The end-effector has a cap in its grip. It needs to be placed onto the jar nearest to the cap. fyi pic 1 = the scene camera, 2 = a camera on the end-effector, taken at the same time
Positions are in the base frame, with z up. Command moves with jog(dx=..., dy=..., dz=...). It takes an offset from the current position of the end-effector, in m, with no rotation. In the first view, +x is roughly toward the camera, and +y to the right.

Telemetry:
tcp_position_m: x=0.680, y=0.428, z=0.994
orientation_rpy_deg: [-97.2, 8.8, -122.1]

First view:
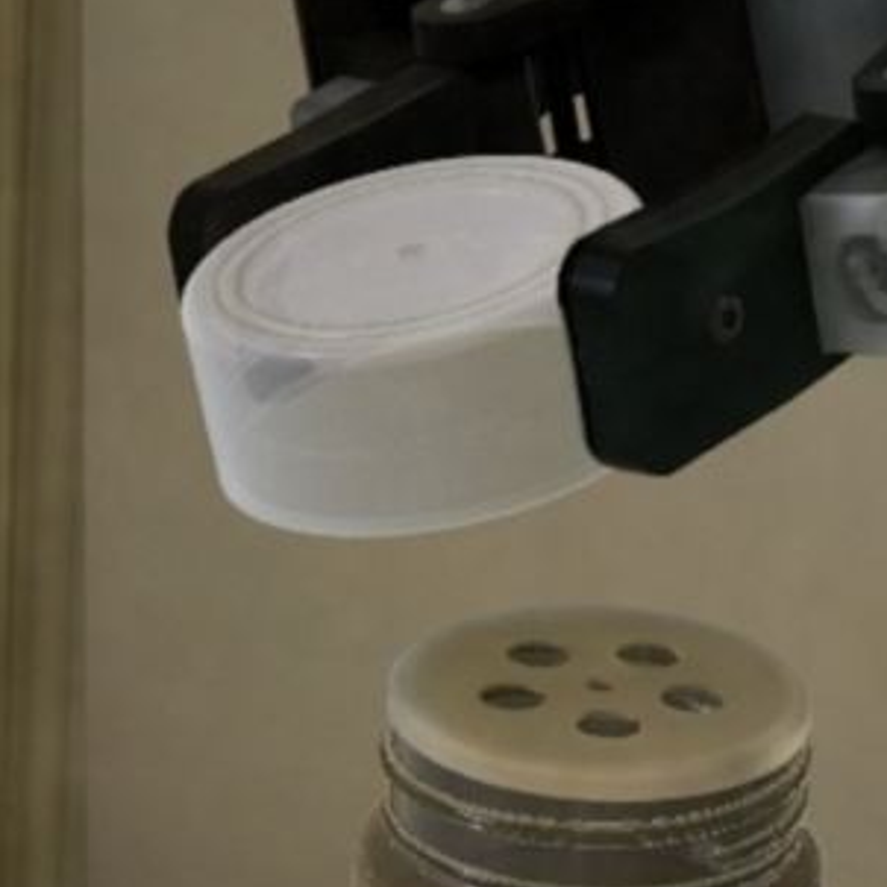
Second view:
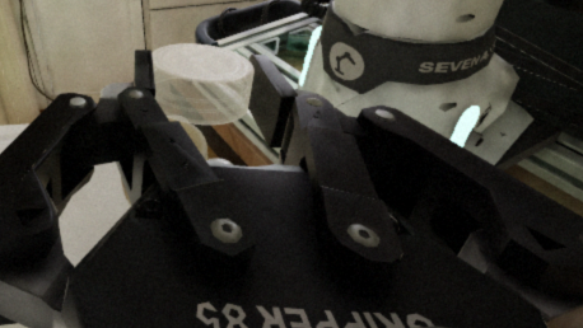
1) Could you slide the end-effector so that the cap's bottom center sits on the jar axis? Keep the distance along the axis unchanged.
jog(dx=0.005, dy=0.016, dz=0.000)
